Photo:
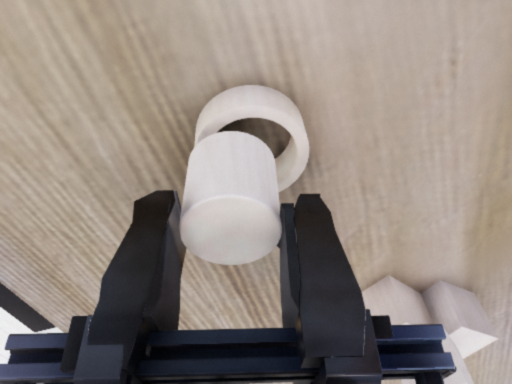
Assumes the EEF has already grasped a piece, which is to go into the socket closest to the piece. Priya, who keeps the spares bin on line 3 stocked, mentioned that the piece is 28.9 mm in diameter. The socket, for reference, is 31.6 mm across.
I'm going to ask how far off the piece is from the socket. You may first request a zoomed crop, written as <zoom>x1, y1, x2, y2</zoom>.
<zoom>100, 30, 330, 260</zoom>
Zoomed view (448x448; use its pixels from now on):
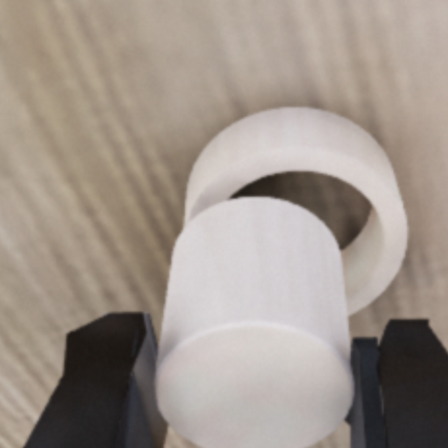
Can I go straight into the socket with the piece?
Not yet. Tilt the piece's back end 2 degrees to the right, pivoting on its leading end. Move the piece 7.1 mm to the right and 3.1 mm away from the viewer. Then push it straight in.
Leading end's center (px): [257, 266]
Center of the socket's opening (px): [296, 247]
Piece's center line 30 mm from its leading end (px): [254, 397]
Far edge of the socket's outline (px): [299, 313]
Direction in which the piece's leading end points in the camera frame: [-0.03, -0.67, 0.74]
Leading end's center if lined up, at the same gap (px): [299, 278]
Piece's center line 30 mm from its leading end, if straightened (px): [262, 396]
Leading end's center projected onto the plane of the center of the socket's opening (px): [256, 236]
